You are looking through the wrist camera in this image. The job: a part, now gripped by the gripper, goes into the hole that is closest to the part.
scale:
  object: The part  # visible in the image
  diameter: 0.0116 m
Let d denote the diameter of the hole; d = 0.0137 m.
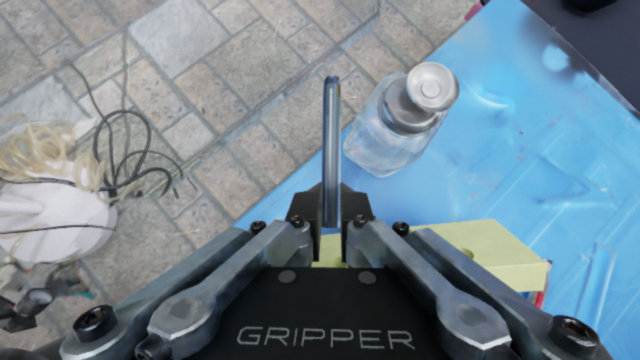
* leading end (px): [330, 226]
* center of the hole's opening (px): [336, 263]
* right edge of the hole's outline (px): [347, 262]
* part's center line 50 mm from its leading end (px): [331, 143]
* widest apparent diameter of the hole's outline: 22 px
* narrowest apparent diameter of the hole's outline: 14 px
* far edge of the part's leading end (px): [330, 225]
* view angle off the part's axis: 82°
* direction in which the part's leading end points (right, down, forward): [-0.01, 1.00, -0.05]
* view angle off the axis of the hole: 52°
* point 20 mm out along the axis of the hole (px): [332, 236]
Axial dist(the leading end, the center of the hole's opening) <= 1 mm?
no
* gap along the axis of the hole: 27.2 mm
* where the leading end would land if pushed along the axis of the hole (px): [337, 263]
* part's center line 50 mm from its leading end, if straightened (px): [317, 144]
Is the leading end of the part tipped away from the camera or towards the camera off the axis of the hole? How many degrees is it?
towards, 22°
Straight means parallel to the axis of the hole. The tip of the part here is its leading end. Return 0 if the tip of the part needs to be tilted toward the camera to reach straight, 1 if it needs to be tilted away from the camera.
1
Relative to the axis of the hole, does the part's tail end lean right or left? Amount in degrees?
right, 10°
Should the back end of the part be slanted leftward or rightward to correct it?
It should be slanted leftward.
